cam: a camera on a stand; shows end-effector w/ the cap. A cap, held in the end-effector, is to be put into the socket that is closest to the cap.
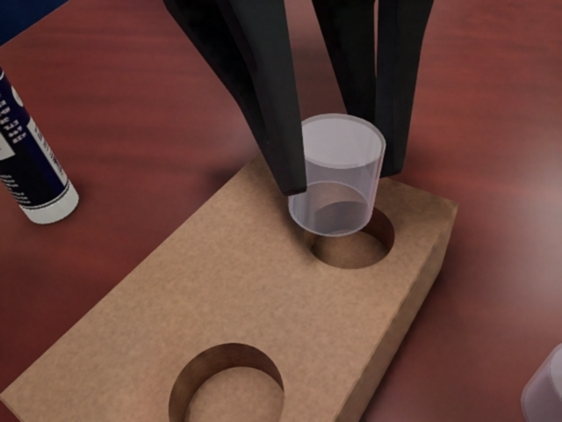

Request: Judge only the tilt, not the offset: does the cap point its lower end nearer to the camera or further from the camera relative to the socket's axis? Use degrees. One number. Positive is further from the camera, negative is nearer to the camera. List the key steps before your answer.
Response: If it were straight, the cap would be seen about 44° from end-on
It's seen about 48° from end-on
Its top leans 48 - 44 = 4° further from the camera, so its lower end points nearer to the camera
So: -4
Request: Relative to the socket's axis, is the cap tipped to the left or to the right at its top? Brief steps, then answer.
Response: Lower end at x=330, y=206
20 mm back along its center line: x=336, y=152
If it were straight, that would be at x=329, y=154
The difference has a component of 6.9 px to the right
At about 3.74 px/mm, that's 6.9 / 3.74 = 1.8 mm
Its top leans asin(1.8 / 20) = 5° that way, so its lower end points to the left
So: right
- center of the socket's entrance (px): x=348, y=232
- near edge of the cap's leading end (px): x=329, y=236
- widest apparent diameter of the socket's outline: 91 px
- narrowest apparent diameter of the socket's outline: 68 px
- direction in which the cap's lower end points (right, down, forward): [0.00, 0.73, 0.69]
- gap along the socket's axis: 12.0 mm
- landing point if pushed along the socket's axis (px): x=330, y=232
